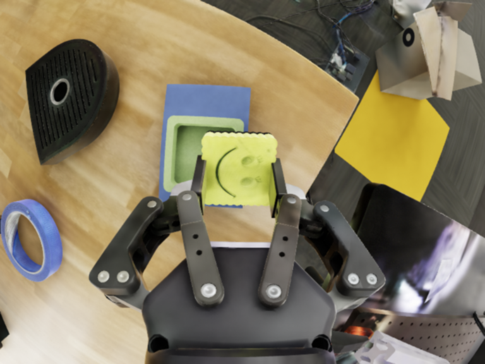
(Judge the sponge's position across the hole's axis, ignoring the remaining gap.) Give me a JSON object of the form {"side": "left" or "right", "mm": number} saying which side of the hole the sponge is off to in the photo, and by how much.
{"side": "right", "mm": 28.5}

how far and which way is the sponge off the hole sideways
28.5 mm right

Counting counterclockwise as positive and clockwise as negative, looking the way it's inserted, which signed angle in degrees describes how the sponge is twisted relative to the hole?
2.3°

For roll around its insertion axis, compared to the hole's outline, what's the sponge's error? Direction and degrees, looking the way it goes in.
Counterclockwise 2.3°

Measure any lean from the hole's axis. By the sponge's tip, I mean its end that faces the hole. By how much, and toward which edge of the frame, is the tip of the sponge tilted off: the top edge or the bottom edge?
16.6° toward the top edge

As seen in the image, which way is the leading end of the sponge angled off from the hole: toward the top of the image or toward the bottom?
top

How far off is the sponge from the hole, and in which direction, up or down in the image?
6.6 mm down

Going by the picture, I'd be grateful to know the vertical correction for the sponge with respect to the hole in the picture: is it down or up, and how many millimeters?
Up, 6.6 mm

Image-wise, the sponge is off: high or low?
Low
